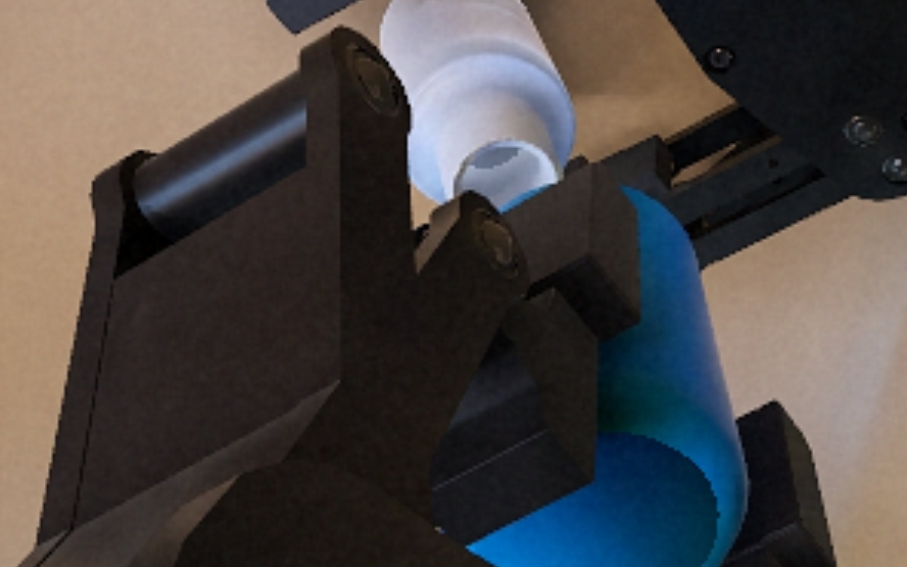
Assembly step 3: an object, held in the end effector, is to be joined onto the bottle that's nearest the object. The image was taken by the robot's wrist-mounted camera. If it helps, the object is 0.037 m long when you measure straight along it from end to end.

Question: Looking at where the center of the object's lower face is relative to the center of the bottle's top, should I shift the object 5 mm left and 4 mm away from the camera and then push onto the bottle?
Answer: Not yet. Swing the object's back end 9.1 degrees right and 2.8 degrees away from the camera, pivoting on its leading end. Then make that move, and push it straight on.
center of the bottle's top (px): (505, 186)
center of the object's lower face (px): (580, 285)
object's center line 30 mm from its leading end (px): (593, 468)
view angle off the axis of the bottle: 28.3 degrees
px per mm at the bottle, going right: 7.5
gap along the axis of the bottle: 36 mm
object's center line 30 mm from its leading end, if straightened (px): (649, 463)
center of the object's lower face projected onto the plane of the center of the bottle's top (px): (527, 147)
